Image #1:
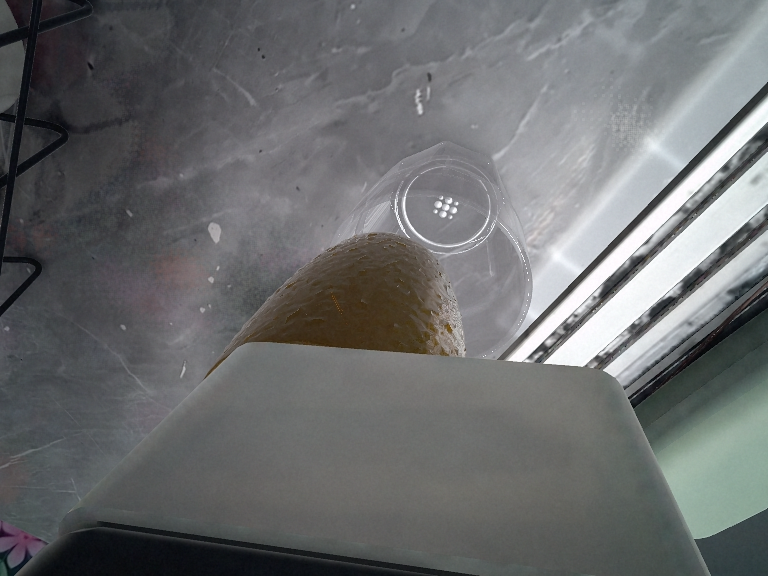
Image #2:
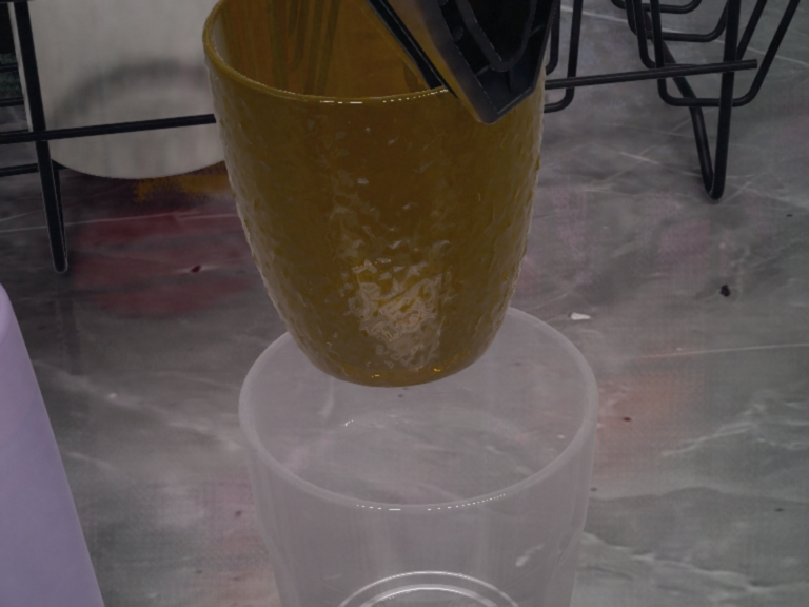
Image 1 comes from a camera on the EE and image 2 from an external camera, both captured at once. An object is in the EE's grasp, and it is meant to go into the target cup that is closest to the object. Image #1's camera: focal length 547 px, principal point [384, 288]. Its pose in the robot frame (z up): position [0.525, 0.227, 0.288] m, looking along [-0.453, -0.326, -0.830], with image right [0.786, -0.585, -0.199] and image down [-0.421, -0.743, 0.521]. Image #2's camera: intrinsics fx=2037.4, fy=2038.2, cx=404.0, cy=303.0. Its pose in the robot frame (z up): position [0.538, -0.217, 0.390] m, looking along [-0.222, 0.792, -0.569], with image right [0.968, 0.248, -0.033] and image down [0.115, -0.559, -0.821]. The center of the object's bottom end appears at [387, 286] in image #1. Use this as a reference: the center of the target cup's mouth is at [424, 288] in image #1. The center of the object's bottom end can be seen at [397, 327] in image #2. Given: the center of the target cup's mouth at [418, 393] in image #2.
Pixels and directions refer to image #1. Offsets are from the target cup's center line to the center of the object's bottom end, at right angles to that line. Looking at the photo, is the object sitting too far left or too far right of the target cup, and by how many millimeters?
Too far left, 14 mm
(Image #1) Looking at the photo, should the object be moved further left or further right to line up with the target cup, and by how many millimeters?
Further right, 14 mm
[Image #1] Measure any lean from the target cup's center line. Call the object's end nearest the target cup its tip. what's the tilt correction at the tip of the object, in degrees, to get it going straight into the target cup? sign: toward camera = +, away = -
-2°
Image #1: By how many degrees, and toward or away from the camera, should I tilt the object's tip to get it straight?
2 degrees, away from the camera.
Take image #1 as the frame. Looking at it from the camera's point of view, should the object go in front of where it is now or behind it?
behind
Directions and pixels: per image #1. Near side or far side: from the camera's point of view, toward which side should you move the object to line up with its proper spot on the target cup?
Far side
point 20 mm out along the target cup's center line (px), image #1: [417, 316]
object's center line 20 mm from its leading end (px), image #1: [375, 316]
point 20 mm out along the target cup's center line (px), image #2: [415, 322]
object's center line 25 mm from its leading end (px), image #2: [390, 238]
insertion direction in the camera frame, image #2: [0.03, 0.82, 0.57]
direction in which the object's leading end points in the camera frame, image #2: [0.06, 0.82, 0.57]
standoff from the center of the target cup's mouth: 9 mm
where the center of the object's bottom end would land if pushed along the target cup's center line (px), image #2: [399, 359]
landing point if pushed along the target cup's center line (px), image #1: [392, 274]
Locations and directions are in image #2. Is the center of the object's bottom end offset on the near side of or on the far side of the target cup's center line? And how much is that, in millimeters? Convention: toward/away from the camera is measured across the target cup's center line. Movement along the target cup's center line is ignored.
14 mm to the far side
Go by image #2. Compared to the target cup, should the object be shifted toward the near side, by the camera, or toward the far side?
Toward the near side, 14 mm.
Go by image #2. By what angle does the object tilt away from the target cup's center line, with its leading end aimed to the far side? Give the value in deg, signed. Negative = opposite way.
0
